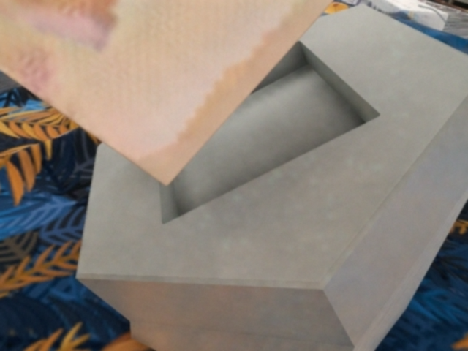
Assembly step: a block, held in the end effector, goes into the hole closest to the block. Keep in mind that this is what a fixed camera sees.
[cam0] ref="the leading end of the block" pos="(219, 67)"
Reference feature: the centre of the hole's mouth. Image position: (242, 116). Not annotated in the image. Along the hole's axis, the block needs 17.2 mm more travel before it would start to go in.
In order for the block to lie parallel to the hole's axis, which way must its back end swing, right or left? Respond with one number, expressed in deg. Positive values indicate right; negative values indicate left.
18
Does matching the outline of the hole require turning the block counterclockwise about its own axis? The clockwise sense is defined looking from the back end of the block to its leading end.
no
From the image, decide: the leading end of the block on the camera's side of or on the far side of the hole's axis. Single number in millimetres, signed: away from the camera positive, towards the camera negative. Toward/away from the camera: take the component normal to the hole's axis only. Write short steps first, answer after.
Leading end at (219, 67), hole at (242, 116)
Gap along the axis ≈ 17.2 mm
Pushed straight in, it lands at (243, 114)
Its miss has a component of 1.8 px away from the camera
Scale that way ≈ 1.59 px/mm
Offset = 1.8 / 1.59 = 1.1 mm
=> 1.1
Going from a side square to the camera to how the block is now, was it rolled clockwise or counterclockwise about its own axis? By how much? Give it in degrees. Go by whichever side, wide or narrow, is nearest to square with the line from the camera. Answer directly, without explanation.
counterclockwise, 4 degrees
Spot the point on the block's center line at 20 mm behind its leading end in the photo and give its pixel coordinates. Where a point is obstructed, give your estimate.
(167, 16)
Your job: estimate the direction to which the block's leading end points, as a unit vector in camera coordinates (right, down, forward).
[0.68, 0.55, 0.49]
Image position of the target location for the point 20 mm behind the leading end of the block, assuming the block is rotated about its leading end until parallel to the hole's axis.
(185, 2)
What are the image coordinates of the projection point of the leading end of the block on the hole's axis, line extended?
(218, 70)
